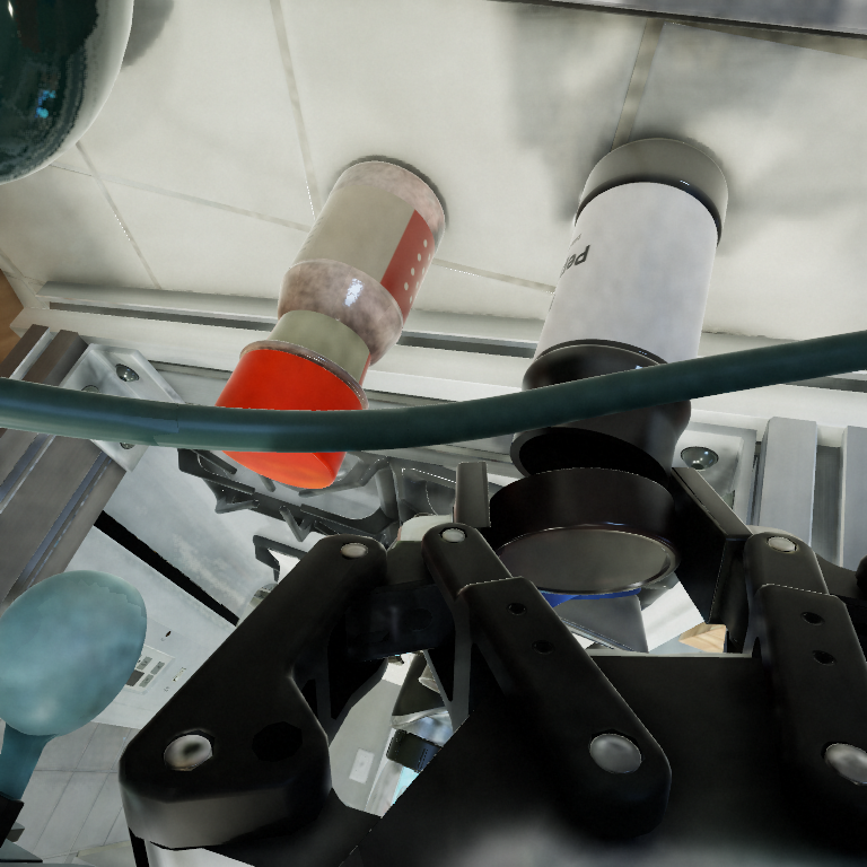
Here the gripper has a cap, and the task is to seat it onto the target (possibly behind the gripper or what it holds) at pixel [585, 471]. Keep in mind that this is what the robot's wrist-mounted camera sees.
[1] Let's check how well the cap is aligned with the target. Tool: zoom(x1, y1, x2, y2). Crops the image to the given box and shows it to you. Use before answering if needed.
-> zoom(450, 420, 760, 730)
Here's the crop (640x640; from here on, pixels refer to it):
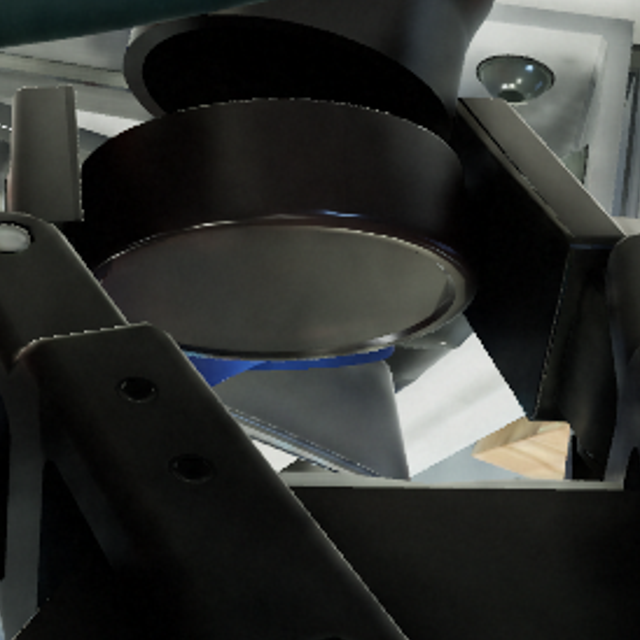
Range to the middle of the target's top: 17.0 cm
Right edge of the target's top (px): (449, 145)
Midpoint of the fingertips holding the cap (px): (247, 153)
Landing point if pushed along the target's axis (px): (283, 104)

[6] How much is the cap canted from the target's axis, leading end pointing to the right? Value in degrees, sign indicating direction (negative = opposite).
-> -15.1
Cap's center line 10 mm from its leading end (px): (268, 267)

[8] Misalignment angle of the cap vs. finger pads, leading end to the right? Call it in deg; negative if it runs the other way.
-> 1.1
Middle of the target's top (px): (280, 105)

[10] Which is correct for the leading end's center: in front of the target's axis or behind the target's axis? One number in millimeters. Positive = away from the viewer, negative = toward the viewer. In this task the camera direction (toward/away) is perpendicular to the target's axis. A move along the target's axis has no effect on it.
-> -0.4

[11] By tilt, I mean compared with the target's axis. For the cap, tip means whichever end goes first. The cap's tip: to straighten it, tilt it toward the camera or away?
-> Toward, by 2.7°.
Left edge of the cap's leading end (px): (73, 186)
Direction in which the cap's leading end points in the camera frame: [0.06, -0.85, 0.53]
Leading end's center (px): (263, 189)
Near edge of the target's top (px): (299, 24)
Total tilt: 15.4°
